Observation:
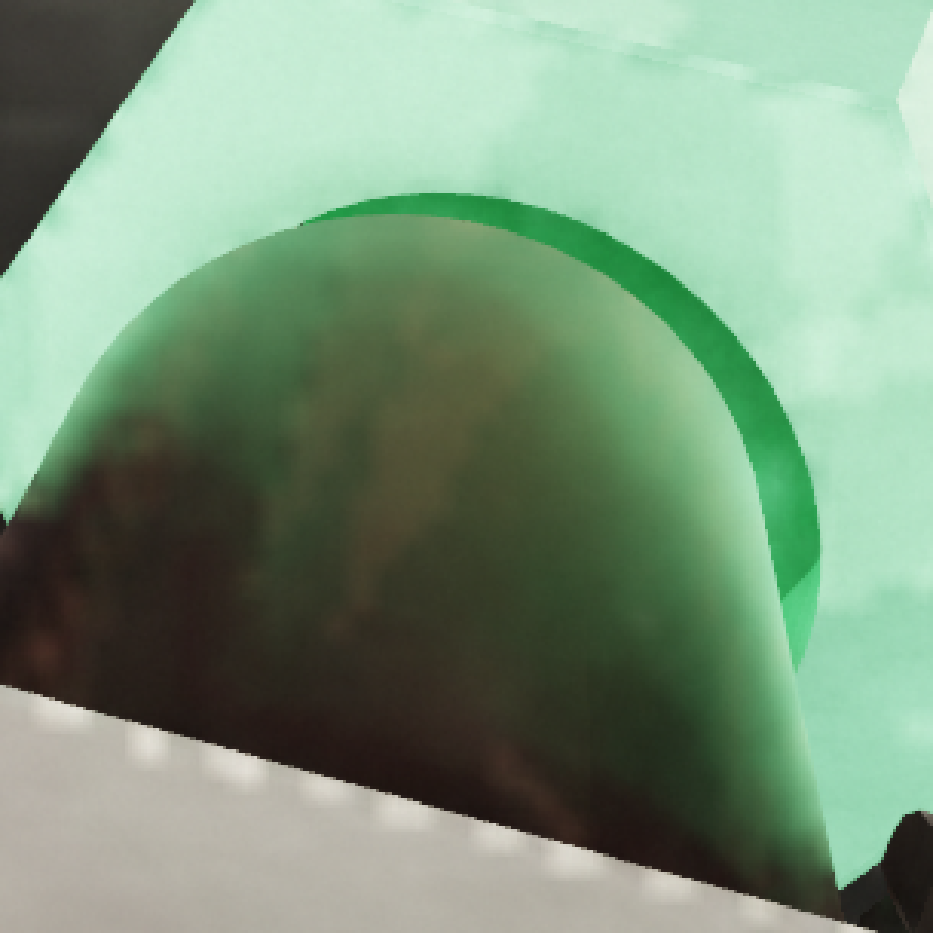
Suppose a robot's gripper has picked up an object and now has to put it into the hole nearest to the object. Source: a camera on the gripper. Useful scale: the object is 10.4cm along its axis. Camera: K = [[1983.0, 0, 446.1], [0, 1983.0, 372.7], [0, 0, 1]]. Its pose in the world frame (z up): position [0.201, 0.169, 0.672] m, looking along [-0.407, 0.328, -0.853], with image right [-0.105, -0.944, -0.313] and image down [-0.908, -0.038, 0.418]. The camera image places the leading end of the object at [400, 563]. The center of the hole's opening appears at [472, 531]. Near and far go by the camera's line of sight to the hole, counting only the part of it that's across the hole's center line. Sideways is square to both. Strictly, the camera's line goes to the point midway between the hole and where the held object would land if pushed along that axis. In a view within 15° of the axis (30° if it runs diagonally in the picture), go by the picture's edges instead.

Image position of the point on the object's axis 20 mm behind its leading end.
[386, 658]
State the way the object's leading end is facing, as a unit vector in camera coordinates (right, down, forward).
[0.05, -0.41, 0.91]
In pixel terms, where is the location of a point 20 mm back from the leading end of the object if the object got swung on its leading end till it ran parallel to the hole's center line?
[336, 658]
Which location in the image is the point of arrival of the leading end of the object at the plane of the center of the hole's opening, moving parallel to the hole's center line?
[443, 499]
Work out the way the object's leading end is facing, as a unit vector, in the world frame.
[-0.01, 0.27, -0.96]
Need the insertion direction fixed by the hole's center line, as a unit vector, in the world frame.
[0.00, 0.00, -1.00]
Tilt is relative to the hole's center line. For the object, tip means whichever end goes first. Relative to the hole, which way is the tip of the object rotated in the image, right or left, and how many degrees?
Left, 12.5 degrees
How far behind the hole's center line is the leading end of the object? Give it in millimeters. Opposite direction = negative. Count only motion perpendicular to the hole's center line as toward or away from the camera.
-1.7
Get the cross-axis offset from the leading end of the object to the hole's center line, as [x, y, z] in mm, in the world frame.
[-4.2, -3.2, 0.0]
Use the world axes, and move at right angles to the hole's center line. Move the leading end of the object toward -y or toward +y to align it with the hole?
-y
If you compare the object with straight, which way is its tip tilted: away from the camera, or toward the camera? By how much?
Away from the camera, 9.2 degrees
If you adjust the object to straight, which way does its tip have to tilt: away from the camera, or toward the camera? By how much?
Toward the camera, 9.2 degrees
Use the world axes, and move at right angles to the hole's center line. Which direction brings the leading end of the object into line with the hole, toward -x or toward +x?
-x
